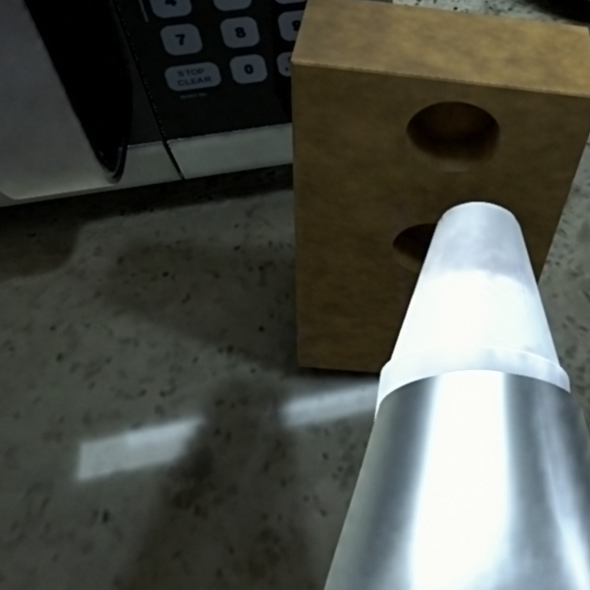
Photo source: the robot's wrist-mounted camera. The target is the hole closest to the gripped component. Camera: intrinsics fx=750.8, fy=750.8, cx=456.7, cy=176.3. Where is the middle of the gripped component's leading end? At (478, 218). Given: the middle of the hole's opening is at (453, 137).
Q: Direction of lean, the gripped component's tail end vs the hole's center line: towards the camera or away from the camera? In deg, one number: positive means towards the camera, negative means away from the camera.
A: -7

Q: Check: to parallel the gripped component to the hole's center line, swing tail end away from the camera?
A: no

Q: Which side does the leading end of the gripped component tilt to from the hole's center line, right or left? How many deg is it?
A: right, 1°

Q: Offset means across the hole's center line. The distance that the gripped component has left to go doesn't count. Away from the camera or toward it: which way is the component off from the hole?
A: away

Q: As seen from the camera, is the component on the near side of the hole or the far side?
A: far

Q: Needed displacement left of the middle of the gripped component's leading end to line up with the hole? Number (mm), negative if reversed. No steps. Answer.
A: 6

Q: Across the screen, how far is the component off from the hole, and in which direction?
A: 6 mm to the right
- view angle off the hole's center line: 41°
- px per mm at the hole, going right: 4.1
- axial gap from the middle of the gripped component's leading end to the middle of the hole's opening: 23 mm
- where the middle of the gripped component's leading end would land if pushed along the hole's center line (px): (477, 148)
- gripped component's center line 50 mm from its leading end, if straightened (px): (482, 429)
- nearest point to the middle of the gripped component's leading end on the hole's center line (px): (452, 207)
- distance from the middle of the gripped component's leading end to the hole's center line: 7 mm
